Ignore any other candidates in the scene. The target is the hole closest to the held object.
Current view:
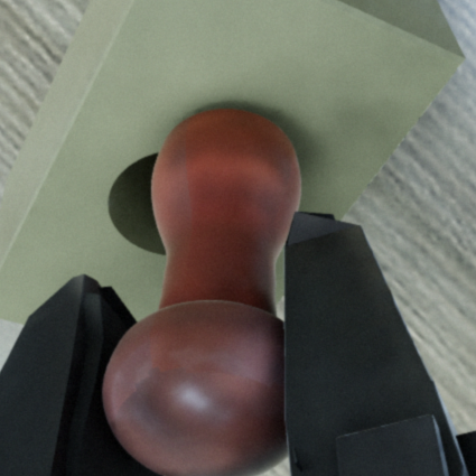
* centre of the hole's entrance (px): (181, 205)
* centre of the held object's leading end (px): (228, 161)
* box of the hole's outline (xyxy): [108, 149, 252, 256]
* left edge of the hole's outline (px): (108, 209)
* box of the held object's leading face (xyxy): [159, 105, 297, 212]
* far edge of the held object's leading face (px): (229, 212)
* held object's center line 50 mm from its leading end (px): (210, 411)
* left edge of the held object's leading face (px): (159, 160)
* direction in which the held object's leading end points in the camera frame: [-0.02, -0.61, 0.79]
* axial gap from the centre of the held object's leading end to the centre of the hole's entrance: 2.3 mm
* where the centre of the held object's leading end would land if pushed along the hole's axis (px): (228, 153)
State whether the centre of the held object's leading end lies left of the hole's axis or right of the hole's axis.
right
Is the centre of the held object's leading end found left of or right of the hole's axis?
right
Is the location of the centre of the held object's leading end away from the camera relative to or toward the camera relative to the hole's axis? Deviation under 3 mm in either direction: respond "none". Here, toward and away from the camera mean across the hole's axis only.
toward
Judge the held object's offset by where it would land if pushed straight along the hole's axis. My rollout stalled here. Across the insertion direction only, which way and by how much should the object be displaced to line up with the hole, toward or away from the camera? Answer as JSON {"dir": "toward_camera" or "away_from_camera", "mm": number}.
{"dir": "away_from_camera", "mm": 11.8}
